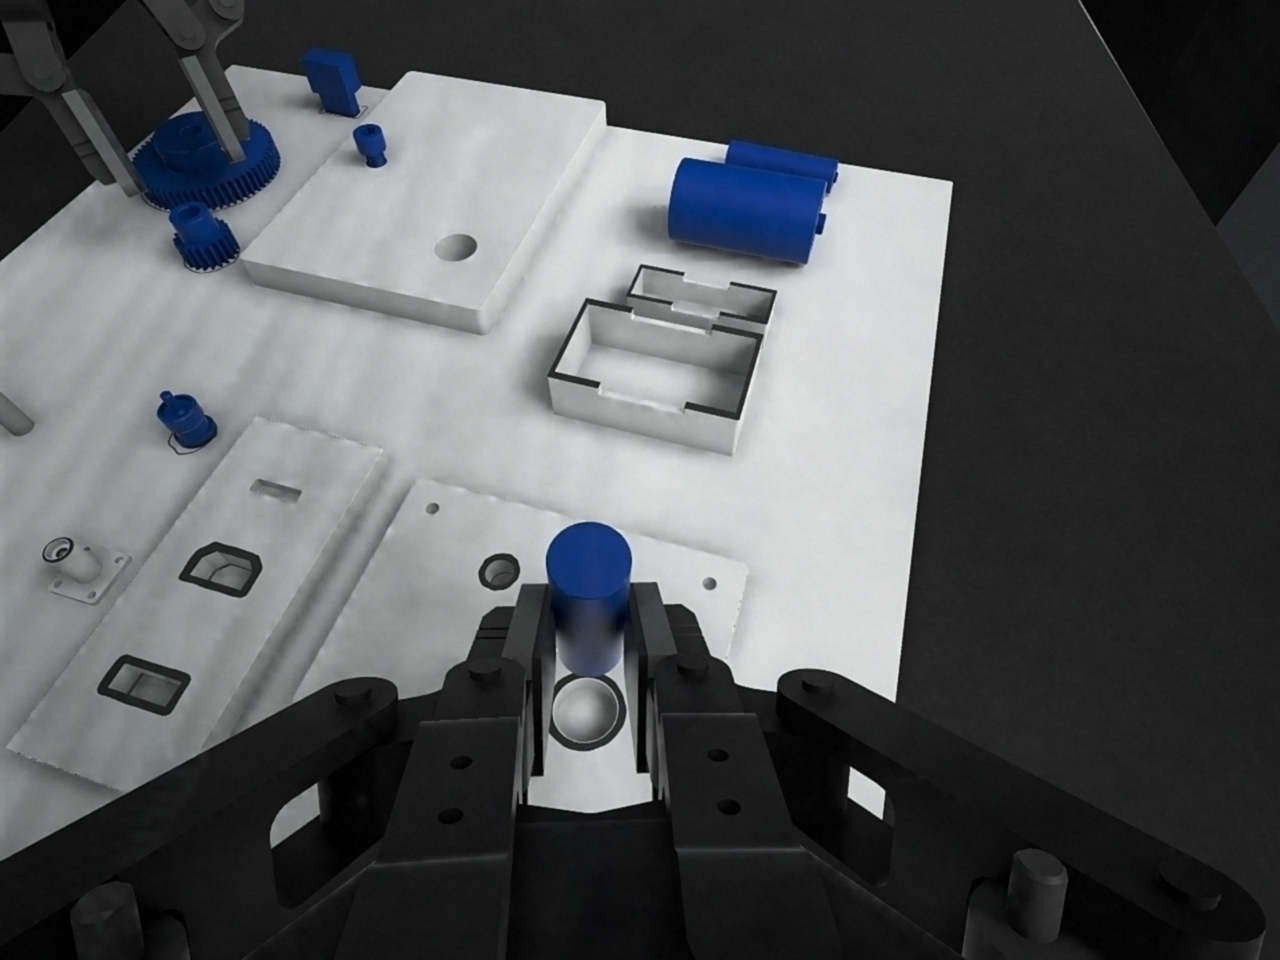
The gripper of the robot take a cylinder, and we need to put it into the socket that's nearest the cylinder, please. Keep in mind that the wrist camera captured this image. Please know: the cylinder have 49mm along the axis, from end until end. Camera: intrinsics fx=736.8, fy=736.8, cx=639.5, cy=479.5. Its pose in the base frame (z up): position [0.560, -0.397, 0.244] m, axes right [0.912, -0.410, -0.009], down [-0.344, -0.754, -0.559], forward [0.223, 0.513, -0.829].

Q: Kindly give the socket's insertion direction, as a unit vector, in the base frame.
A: [0.00, 0.00, -1.00]

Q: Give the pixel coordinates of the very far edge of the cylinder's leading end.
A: [584, 614]

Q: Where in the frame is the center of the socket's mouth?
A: [585, 709]

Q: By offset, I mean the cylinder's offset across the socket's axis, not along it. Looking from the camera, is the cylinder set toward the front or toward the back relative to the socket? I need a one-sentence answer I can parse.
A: It is set toward the back.

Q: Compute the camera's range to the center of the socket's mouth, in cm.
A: 20.7 cm

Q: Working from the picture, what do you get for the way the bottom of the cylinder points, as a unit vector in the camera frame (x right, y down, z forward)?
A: [-0.05, 0.52, 0.85]

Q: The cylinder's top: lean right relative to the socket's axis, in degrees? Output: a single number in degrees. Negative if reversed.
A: +3

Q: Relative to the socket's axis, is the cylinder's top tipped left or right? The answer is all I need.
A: Right

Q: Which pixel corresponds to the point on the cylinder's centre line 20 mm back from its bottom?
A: [589, 615]

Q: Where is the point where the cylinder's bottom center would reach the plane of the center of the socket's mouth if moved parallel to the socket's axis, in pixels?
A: [596, 682]

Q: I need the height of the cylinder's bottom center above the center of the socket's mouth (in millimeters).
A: 27

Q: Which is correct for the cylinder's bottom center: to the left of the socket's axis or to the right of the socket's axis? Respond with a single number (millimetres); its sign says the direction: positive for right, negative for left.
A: +4

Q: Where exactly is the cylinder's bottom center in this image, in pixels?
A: [590, 645]

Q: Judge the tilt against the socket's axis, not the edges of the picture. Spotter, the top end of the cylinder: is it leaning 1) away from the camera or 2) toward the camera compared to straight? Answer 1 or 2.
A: 2

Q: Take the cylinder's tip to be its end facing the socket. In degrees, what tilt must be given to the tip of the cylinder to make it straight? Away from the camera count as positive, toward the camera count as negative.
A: -4°

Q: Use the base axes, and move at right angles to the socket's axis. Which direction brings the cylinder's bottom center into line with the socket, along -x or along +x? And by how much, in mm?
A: 6 mm -x
